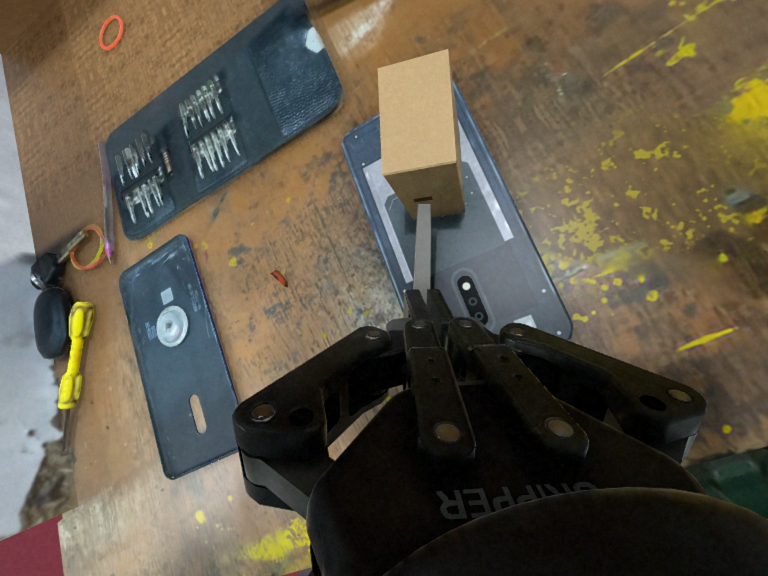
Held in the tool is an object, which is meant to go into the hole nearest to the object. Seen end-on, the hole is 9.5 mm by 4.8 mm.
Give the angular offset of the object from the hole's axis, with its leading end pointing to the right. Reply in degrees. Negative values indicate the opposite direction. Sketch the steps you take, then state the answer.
Leading end at (424, 204)
30 mm back along its center line: (422, 266)
If it were straight, that would be at (427, 265)
The difference has a component of 5.5 px to the left
At about 2.09 px/mm, that's 5.5 / 2.09 = 2.6 mm
Its tail end leans asin(2.6 / 30) = 5° that way, so its leading end points to the right
Final answer: +5

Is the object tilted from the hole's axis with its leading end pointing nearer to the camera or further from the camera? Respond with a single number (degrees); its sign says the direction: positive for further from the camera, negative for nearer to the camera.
-20

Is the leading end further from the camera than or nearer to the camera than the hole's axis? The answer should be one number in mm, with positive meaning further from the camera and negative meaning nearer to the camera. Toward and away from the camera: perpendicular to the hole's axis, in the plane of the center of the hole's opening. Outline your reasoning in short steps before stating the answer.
Leading end at (424, 204), hole at (422, 199)
Gap along the axis ≈ 4.9 mm
Pushed straight in, it lands at (423, 194)
Its miss has a component of 5.0 px nearer to the camera
Scale that way ≈ 0.79 px/mm
Offset = 5.0 / 0.79 = 6.3 mm
Final answer: -6.3
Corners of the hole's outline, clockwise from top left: (412, 199), (431, 196), (432, 199), (414, 202)
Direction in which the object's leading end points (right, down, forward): [0.00, -0.97, -0.23]
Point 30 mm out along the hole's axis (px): (426, 258)
